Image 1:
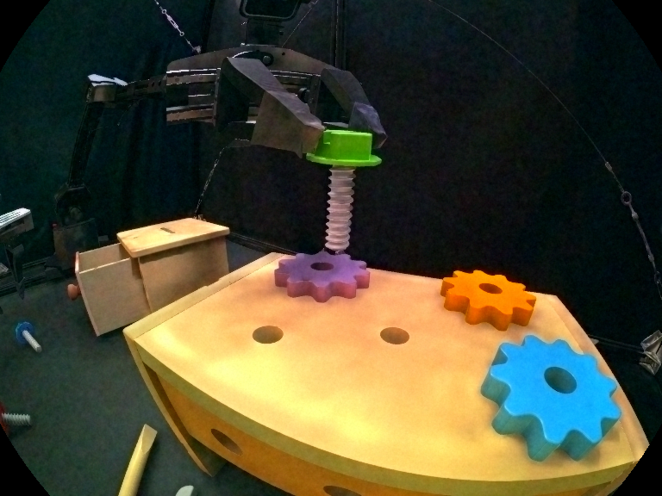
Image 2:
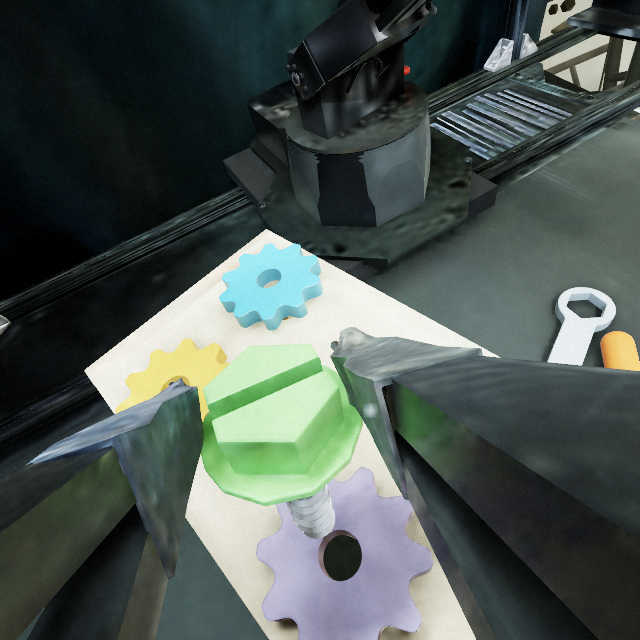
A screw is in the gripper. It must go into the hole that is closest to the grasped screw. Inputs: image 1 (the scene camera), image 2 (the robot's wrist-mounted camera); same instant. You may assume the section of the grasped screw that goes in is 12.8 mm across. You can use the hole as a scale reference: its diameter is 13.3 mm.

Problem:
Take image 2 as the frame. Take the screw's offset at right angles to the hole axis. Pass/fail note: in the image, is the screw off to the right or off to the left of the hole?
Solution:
Off to the left
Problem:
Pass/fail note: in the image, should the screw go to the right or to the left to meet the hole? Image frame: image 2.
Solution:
To the right
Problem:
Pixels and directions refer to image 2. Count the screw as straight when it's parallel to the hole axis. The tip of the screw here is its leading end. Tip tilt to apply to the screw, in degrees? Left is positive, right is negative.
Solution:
-3°
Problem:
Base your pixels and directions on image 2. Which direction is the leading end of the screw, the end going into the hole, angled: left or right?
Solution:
left
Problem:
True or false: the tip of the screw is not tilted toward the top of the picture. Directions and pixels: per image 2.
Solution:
True
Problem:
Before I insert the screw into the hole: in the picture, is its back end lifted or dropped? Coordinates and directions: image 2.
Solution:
Lifted
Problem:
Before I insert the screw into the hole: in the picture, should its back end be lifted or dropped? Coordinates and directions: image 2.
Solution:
Dropped
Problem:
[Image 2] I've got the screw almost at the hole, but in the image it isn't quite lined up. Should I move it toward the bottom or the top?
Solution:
bottom
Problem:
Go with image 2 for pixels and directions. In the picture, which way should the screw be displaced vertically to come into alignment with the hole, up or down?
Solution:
Down
